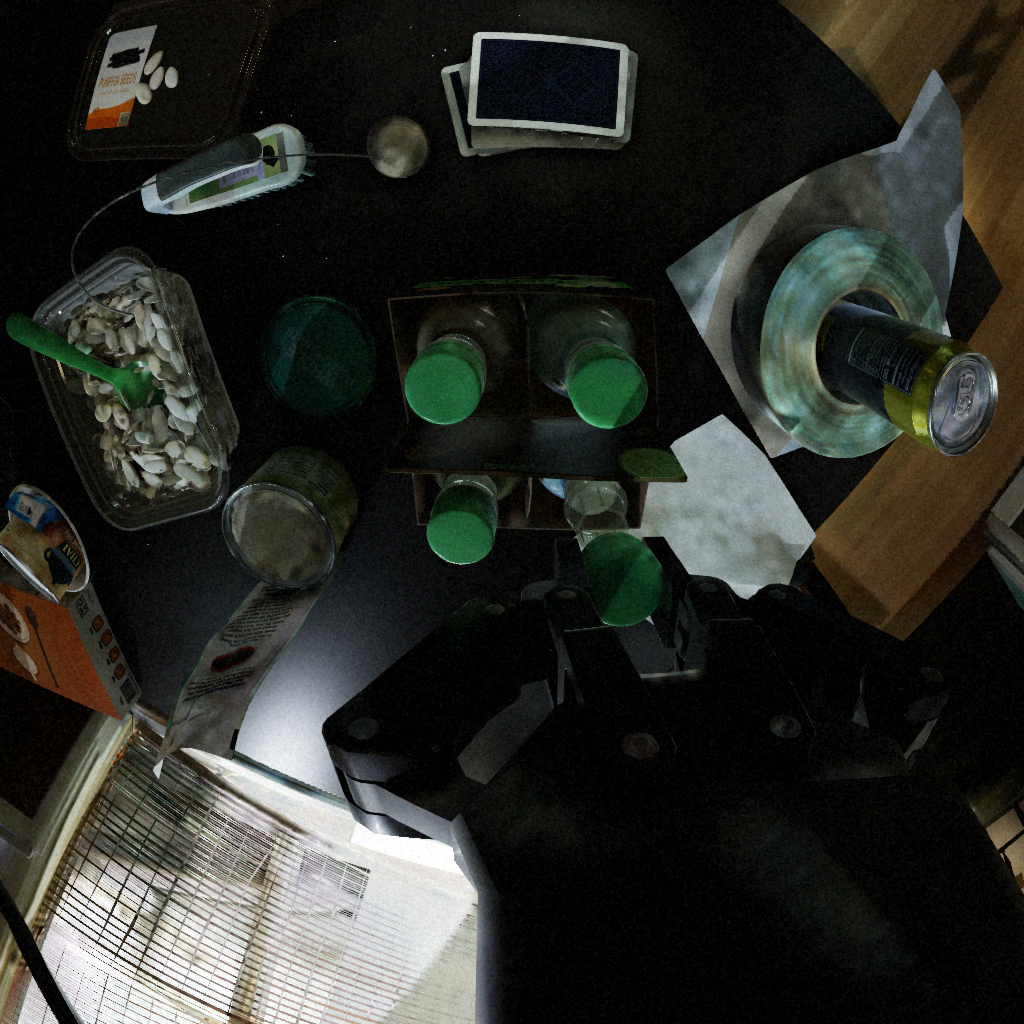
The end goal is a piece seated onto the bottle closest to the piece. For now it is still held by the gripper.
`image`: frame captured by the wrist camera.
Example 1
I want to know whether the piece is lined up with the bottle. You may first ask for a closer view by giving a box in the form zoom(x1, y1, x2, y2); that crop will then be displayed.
zoom(490, 430, 690, 630)
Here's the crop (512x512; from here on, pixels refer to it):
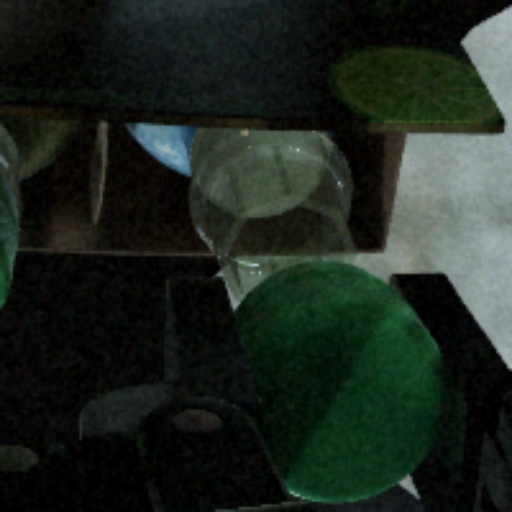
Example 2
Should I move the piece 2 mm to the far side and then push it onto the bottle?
No. Tilt the piece's tail end 6° left and 17° to the far side, pivoting on its leading end. Then make that move, and push it straight on.
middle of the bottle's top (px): (287, 256)
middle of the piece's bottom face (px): (317, 355)
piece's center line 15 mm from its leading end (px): (341, 396)
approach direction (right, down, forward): [0.01, -0.50, 0.86]
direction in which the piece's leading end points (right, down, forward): [0.00, -0.22, 0.98]
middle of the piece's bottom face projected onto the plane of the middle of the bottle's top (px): (288, 244)
